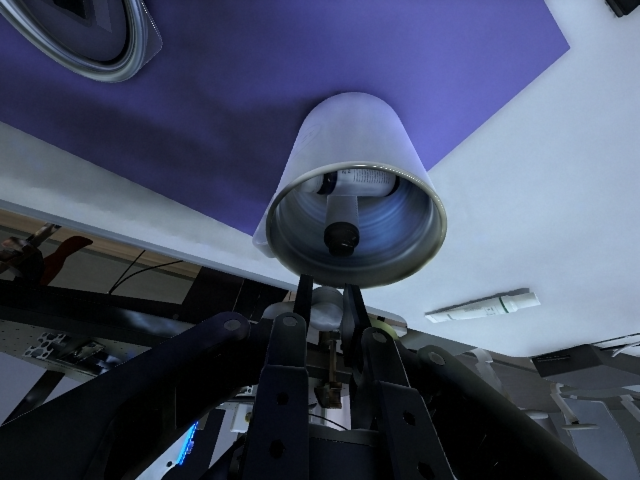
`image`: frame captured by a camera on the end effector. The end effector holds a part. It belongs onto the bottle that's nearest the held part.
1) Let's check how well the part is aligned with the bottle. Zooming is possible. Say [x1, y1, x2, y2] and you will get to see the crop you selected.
[260, 180, 400, 320]
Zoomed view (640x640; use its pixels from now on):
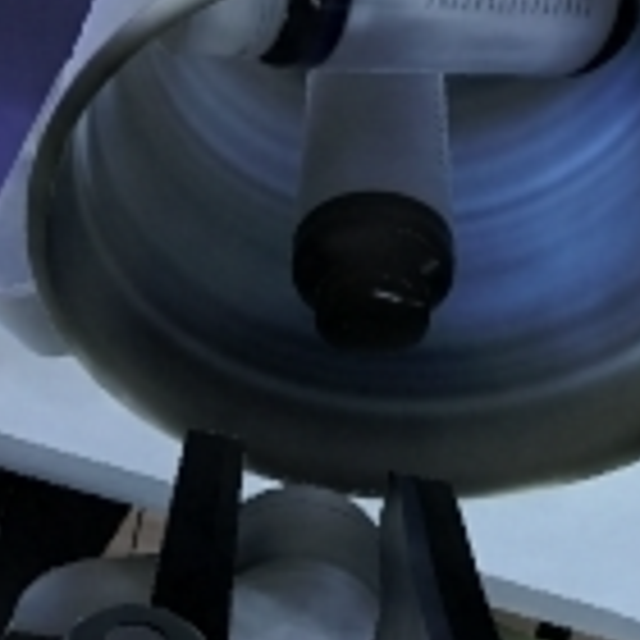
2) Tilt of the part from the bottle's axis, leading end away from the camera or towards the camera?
Away
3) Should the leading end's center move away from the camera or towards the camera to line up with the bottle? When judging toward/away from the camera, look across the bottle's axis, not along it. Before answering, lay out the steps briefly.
Leading end at (299, 550), bottle at (371, 321)
Gap along the axis ≈ 29.6 mm
Pushed straight on, it lands at (311, 368)
Its miss has a component of 49.0 px away from the camera
Scale that way ≈ 4.4 px/mm
Offset = 49.0 / 4.4 = 11.1 mm
Answer: Towards
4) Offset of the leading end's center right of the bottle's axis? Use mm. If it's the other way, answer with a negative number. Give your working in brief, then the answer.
Leading end at (299, 550), bottle at (371, 321)
Gap along the axis ≈ 29.6 mm
Pushed straight on, it lands at (311, 368)
Its miss has a component of 57.9 px left
Scale that way ≈ 6.94 px/mm
Offset = 57.9 / 6.94 = 8.3 mm
Answer: -8.3
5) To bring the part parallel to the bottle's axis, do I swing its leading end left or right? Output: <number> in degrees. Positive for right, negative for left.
2
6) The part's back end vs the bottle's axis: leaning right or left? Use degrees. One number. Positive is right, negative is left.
2
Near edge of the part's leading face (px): (299, 483)
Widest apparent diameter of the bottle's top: 115 px
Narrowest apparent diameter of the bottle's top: 75 px
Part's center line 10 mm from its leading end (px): (297, 608)
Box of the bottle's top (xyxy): [314, 282, 429, 357]
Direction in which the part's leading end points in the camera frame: [0.04, -0.43, 0.90]
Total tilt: 21 degrees
